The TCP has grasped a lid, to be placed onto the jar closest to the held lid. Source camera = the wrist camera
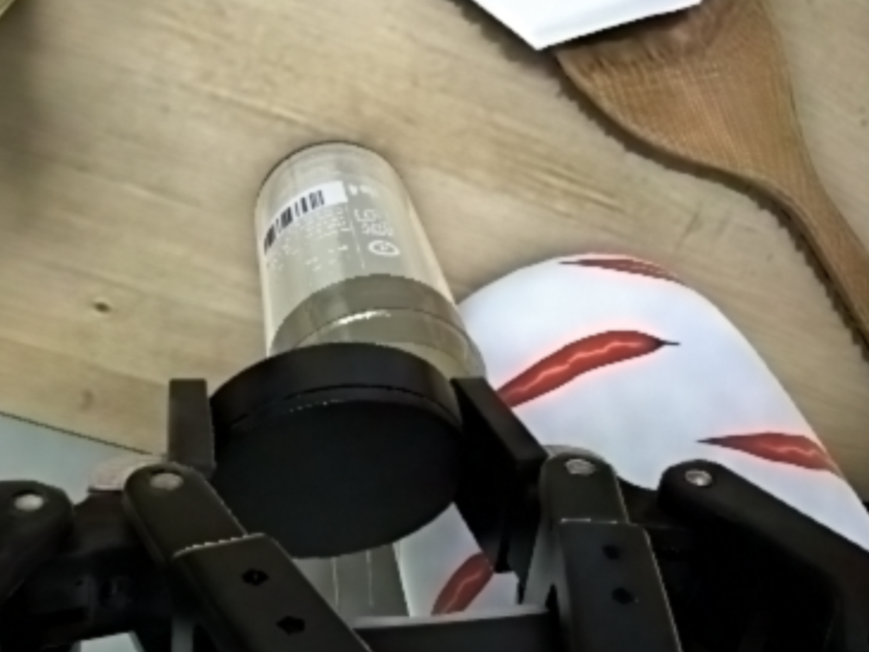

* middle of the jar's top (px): (383, 424)
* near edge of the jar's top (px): (368, 336)

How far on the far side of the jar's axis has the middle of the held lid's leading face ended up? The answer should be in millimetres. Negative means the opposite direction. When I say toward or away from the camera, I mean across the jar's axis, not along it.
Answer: -11.3

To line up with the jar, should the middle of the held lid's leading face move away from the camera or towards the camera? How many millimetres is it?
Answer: 11.3 mm away
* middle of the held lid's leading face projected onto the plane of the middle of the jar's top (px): (320, 394)
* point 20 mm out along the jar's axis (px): (399, 492)

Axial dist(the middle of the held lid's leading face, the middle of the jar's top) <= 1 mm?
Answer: no
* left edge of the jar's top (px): (275, 445)
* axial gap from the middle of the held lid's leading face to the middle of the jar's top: 12.0 mm
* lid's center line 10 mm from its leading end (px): (333, 477)

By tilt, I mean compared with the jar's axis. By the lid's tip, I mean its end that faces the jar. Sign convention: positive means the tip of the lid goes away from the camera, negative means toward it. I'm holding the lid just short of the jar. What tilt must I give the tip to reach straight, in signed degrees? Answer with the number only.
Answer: 10
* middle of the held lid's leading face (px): (326, 434)
